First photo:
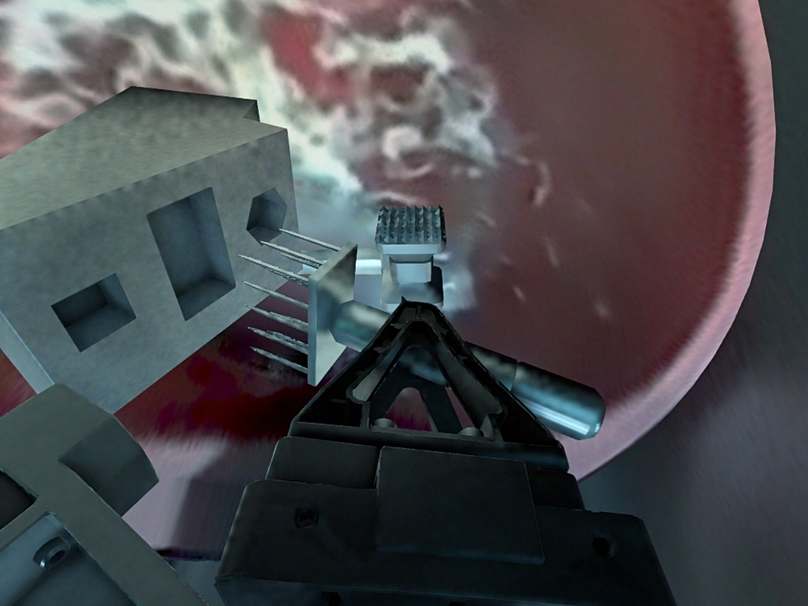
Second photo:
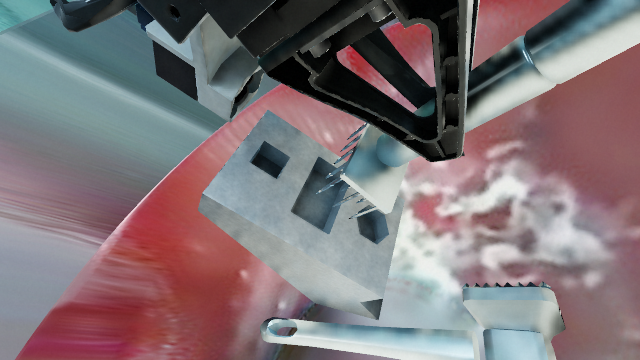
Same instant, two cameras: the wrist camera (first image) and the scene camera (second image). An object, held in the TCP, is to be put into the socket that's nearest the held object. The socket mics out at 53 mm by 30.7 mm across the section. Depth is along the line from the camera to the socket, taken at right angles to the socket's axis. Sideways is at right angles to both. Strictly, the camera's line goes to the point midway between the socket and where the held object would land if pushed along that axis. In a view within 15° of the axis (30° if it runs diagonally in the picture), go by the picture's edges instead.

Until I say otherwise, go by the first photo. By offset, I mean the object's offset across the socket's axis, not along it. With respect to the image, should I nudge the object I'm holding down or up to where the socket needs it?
up
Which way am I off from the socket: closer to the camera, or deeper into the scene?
Deeper into the scene.
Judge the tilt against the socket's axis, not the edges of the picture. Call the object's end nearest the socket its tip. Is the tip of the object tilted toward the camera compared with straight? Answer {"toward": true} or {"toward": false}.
{"toward": true}
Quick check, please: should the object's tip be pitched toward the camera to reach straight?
No
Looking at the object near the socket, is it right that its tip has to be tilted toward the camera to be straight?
No
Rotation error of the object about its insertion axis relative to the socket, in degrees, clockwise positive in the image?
+3.0
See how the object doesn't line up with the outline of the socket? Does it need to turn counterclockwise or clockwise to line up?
counterclockwise
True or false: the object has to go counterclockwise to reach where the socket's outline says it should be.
True.
